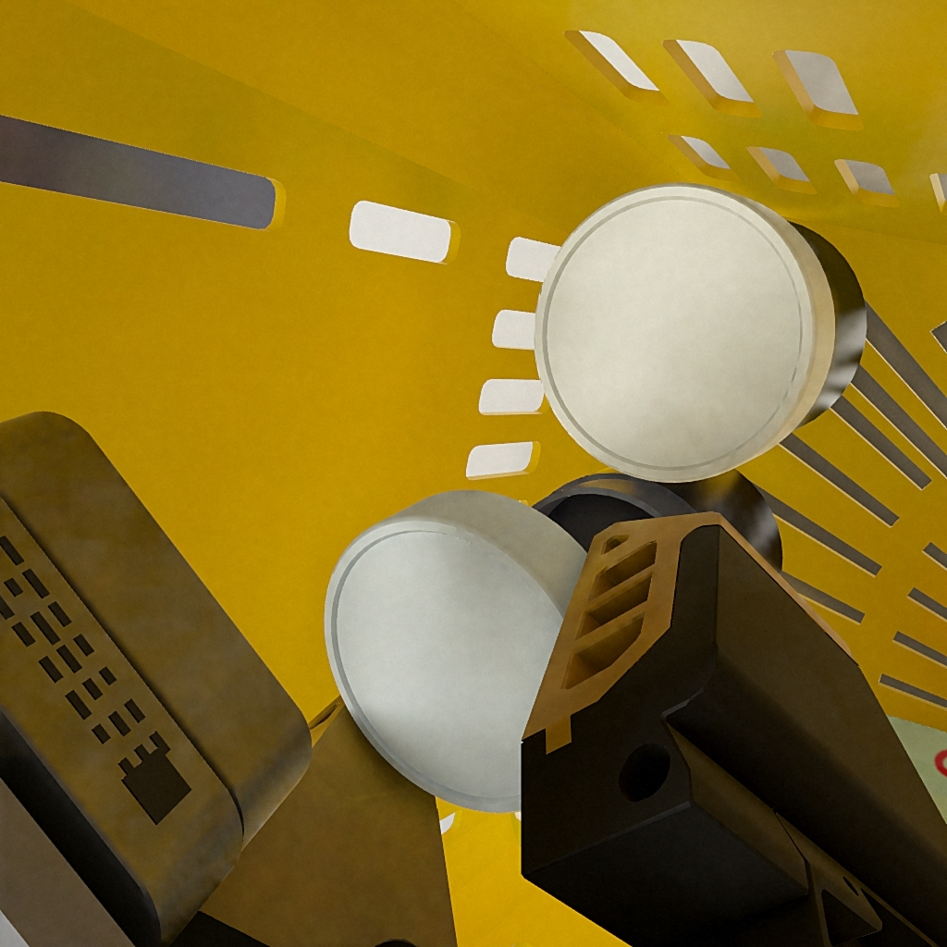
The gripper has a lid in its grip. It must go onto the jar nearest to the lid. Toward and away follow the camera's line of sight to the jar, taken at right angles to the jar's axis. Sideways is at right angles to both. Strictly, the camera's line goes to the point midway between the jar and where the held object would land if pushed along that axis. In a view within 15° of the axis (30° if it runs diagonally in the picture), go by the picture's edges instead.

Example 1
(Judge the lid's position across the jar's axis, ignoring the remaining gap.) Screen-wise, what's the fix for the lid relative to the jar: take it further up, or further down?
Take it further down on the screen.

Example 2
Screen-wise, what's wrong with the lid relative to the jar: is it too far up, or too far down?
It's too far up on the screen.

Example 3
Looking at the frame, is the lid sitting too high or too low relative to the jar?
Too high

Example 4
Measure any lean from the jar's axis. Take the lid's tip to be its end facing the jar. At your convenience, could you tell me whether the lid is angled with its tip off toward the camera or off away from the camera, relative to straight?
Toward

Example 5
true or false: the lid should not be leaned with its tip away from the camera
false

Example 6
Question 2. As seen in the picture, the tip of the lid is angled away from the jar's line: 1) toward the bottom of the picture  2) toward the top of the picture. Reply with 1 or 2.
2

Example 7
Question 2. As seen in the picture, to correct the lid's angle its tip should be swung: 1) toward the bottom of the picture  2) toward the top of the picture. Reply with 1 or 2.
1

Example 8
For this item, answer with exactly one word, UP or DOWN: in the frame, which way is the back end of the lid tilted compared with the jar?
DOWN

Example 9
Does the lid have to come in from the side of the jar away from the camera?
Yes

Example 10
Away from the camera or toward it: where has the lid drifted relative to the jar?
Away from it

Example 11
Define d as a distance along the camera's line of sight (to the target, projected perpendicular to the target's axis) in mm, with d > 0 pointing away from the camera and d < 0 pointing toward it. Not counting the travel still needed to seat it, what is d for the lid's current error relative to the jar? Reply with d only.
3
